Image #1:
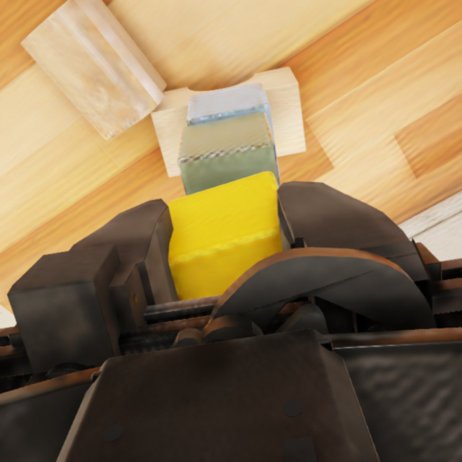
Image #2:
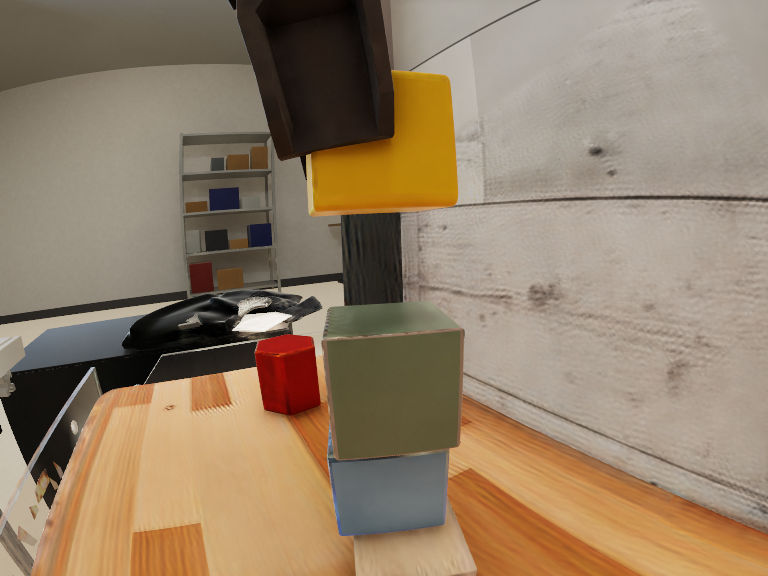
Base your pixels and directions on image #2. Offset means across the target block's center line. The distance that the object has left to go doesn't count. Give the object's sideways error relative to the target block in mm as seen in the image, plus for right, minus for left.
-2 mm

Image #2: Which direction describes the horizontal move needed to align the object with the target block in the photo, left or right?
Right

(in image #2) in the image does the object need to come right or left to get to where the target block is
right
